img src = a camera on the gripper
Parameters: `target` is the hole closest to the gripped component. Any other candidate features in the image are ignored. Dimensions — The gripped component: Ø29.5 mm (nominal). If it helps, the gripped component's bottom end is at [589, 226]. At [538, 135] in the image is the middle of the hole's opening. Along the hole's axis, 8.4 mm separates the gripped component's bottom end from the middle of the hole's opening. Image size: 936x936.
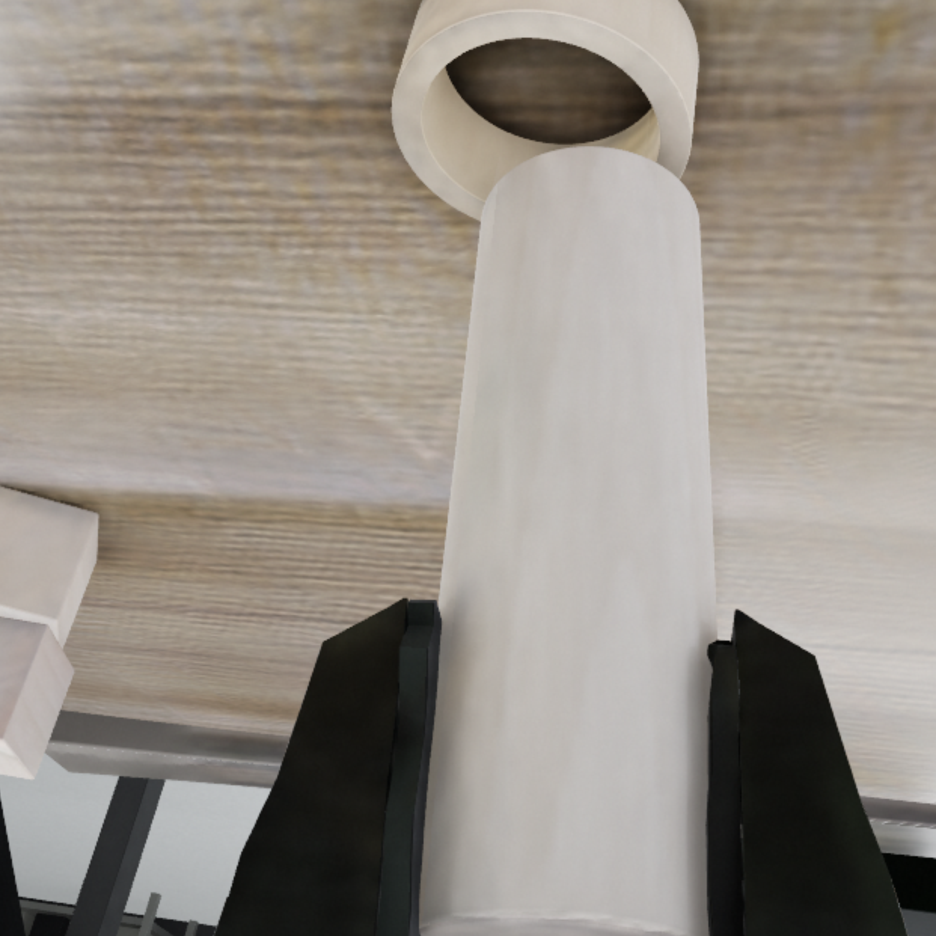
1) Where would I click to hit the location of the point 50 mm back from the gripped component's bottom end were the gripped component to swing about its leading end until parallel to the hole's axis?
[539, 552]
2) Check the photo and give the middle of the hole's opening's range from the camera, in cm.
17.0 cm
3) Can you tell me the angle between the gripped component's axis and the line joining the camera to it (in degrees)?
45.4°
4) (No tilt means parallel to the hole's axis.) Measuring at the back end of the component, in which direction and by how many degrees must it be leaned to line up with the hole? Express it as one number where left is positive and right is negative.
+4.7°
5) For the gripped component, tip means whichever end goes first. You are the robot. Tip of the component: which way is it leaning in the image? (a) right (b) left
b
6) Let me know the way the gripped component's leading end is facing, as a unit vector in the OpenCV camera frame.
[0.08, -0.78, 0.62]
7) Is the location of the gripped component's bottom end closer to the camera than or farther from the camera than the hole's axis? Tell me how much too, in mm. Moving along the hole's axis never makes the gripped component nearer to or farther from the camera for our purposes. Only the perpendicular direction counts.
farther, 7.0 mm
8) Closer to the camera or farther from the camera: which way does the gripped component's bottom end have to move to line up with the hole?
closer
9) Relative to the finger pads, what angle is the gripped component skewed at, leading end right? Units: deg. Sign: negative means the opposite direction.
0.2
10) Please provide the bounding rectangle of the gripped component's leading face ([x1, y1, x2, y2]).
[481, 144, 698, 297]
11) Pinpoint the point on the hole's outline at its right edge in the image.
[657, 155]
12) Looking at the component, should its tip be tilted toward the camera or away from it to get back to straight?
toward
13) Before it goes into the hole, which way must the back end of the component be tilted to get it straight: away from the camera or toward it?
The back end must be tilted 2.4° away from the camera.
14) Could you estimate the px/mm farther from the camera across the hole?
5.4
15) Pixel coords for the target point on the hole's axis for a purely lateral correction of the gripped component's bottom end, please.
[530, 179]
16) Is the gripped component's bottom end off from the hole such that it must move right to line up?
no
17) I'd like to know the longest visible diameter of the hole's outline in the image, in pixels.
238 px
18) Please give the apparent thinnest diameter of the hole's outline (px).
176 px
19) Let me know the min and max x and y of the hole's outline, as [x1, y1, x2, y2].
[423, 40, 658, 218]
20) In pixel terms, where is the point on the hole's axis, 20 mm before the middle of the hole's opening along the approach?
[517, 245]
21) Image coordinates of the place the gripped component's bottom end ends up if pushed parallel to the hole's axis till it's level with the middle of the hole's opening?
[596, 182]
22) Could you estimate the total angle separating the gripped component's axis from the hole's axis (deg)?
5.3°
